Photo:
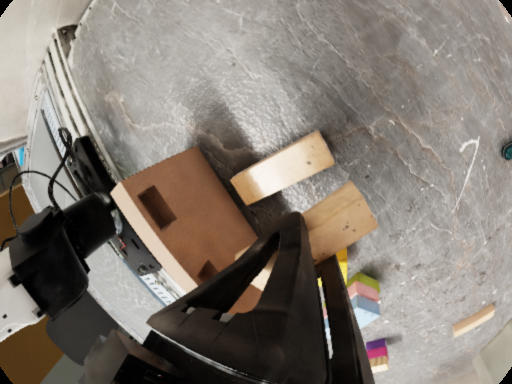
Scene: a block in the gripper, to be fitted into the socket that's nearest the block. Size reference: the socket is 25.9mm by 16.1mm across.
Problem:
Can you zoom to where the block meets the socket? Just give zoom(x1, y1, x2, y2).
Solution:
zoom(140, 74, 450, 384)
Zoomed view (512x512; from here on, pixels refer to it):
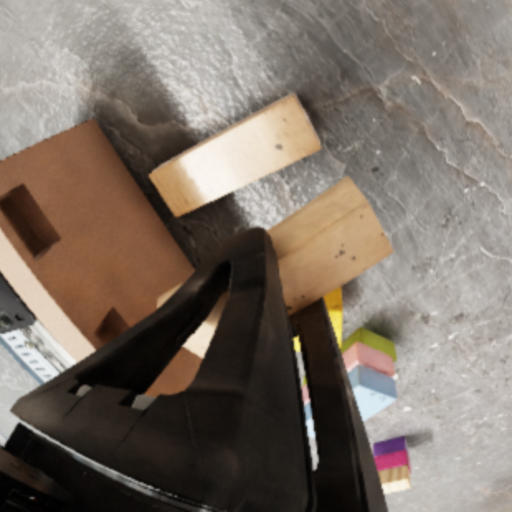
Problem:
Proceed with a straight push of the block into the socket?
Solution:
Not yet. Swing the block's rear end 11° toward the bottom of the picture and 3° toward the viewer, pivoting on its leading end. Roll it 16° clockwise, as seen from its rear end. Shift the block 2 mm toward the viewer. Then guide it straight in.
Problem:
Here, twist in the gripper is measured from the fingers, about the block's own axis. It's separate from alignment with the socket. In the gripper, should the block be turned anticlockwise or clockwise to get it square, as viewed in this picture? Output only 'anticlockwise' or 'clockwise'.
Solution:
clockwise
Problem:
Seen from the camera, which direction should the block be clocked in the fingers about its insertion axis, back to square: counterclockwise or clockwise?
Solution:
clockwise
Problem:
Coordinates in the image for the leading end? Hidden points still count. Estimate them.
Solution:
(180, 328)
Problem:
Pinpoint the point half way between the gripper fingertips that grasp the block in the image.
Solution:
(273, 272)
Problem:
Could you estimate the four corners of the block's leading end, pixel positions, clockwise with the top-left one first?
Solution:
(157, 296), (200, 327), (202, 359), (155, 329)
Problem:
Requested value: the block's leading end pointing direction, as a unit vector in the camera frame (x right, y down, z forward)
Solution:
[-0.77, 0.56, 0.32]
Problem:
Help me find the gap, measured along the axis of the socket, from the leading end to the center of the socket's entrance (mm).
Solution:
27 mm
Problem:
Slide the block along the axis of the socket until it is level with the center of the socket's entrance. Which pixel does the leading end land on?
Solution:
(126, 341)
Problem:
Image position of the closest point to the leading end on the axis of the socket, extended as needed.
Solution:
(177, 330)
